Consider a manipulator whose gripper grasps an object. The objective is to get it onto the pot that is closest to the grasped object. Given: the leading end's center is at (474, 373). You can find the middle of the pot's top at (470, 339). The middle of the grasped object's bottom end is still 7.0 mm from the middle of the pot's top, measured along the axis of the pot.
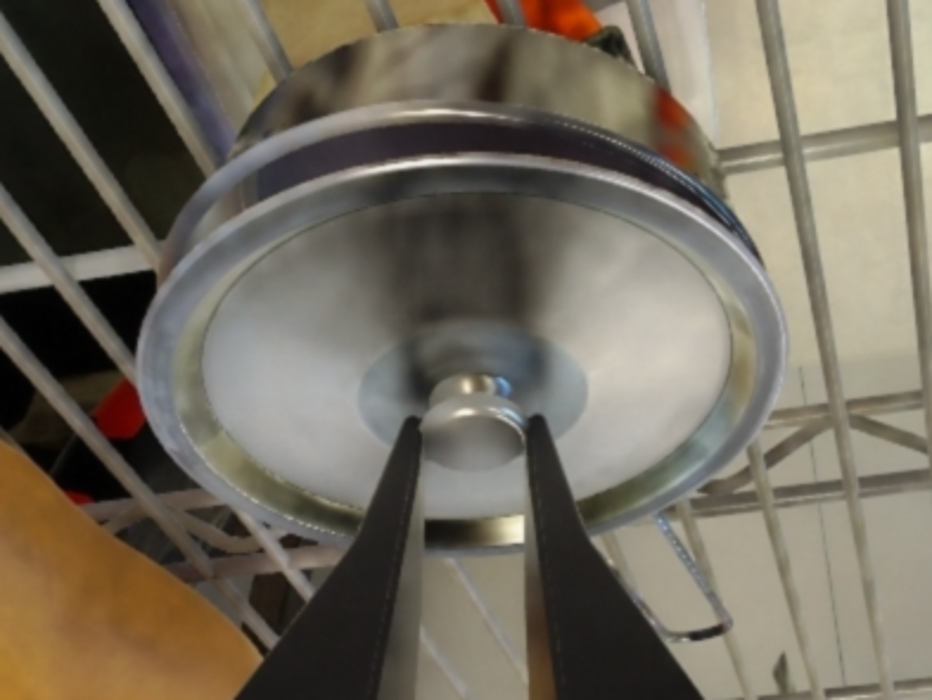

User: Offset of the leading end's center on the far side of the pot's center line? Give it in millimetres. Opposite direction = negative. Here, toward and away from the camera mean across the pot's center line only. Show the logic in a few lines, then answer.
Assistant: Leading end at (474, 373), pot at (470, 339)
Gap along the axis ≈ 7.0 mm
Pushed straight on, it lands at (477, 338)
Its miss has a component of 1.7 px toward the camera
Scale that way ≈ 3.91 px/mm
Offset = 1.7 / 3.91 = 0.4 mm
Answer: -0.4
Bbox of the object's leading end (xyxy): [189, 180, 741, 520]
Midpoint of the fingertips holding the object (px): (480, 446)
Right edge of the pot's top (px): (769, 363)
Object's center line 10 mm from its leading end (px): (474, 426)
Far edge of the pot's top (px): (454, 505)
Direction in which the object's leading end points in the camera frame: [-0.11, -0.67, 0.74]
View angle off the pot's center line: 51°
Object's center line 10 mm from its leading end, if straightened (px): (468, 426)
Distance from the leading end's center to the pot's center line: 1.1 mm
